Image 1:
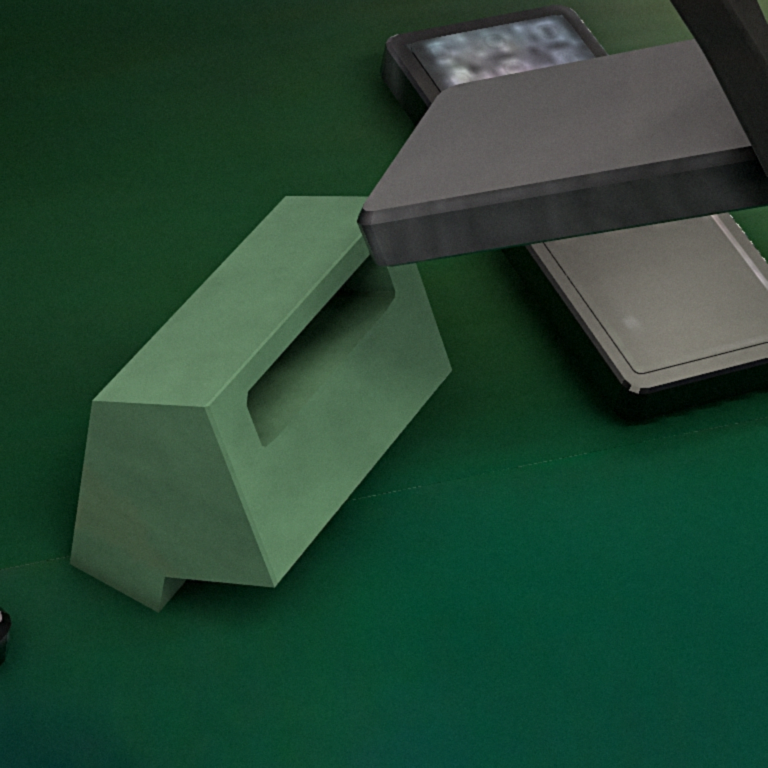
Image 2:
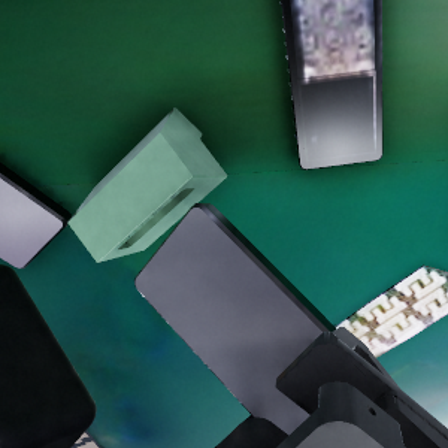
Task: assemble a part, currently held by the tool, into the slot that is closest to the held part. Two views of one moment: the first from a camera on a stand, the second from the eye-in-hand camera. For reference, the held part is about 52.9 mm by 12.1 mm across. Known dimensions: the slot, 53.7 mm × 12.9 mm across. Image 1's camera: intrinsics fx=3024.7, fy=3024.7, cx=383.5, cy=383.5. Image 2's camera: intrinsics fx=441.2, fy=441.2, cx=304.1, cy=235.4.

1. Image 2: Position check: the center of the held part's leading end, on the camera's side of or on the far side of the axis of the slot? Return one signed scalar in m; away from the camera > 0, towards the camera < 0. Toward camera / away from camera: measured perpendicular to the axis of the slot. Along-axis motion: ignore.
-0.033

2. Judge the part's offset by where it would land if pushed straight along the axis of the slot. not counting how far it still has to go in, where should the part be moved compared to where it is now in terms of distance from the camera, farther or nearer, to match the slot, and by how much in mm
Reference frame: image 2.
farther, 33 mm

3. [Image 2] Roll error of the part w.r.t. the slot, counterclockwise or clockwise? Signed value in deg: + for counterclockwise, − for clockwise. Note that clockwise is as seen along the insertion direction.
-1.2

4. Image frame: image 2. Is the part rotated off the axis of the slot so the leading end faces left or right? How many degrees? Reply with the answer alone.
Left, 6.4°

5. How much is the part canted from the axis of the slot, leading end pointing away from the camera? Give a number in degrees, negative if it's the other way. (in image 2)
8.9

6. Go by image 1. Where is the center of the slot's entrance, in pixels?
[323, 345]

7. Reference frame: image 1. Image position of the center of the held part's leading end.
[404, 176]

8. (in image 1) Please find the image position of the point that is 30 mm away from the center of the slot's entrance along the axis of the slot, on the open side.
[451, 350]

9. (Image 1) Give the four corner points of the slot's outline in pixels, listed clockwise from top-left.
[379, 244], [397, 297], [264, 452], [243, 396]

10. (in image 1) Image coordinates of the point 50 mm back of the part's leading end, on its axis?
[644, 133]

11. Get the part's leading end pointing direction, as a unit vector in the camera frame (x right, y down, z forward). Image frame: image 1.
[-0.87, 0.12, 0.47]

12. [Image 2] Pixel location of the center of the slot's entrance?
[155, 219]

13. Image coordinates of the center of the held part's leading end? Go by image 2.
[168, 241]

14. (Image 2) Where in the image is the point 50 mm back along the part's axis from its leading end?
[242, 318]

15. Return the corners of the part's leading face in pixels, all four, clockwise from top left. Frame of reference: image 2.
[194, 200], [206, 201], [145, 277], [129, 281]

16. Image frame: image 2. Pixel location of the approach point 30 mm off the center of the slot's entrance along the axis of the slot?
[188, 263]

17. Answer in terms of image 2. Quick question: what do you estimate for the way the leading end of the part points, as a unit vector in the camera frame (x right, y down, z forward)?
[-0.71, -0.69, 0.17]

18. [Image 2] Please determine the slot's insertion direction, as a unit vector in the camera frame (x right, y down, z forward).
[-0.61, -0.79, 0.04]

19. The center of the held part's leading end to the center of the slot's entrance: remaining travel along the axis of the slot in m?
0.021 m

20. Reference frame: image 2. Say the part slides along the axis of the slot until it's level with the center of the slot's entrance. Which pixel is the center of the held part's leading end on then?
[141, 205]

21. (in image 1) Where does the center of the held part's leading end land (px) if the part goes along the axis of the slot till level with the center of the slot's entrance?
[315, 175]
